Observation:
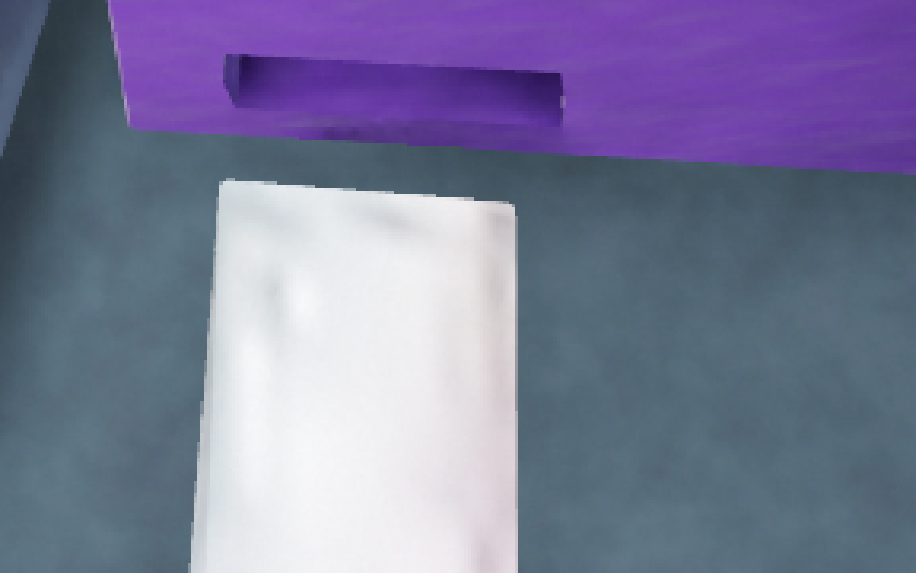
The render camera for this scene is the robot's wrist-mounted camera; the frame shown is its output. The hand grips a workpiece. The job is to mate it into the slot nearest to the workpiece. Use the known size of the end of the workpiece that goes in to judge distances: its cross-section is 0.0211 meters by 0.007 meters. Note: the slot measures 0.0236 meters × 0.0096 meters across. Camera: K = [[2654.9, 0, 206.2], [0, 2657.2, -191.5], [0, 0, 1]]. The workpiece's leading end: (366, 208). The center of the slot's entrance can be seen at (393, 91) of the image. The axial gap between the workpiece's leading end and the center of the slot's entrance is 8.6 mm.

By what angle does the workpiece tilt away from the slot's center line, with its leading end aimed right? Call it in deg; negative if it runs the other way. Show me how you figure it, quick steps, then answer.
Leading end at (366, 208)
20 mm back along its center line: (354, 506)
If it were straight, that would be at (351, 507)
The difference has a component of 3.5 px right
At about 15.78 px/mm, that's 3.5 / 15.78 = 0.2 mm
Its rear end leans asin(0.2 / 20) = 1° that way, so its leading end points left
So: -1
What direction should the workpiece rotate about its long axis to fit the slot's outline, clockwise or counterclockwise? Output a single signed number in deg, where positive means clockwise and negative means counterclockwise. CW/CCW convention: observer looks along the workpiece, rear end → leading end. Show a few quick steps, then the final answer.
Across its leading end, its midline runs from (217, 194) to (513, 222)
Matched to the slot, that would run from (217, 201) to (515, 215)
So it's rolled about 7° clockwise
So: -7
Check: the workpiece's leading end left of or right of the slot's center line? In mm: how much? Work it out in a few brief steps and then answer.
Leading end at (366, 208), slot at (393, 91)
Gap along the axis ≈ 8.6 mm
Pushed straight in, it lands at (372, 89)
Its miss has a component of 22.0 px left
Scale that way ≈ 14.59 px/mm
Offset = 22.0 / 14.59 = 1.5 mm
So: Left, 1.5 mm
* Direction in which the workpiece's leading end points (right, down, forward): [0.07, -0.87, 0.48]
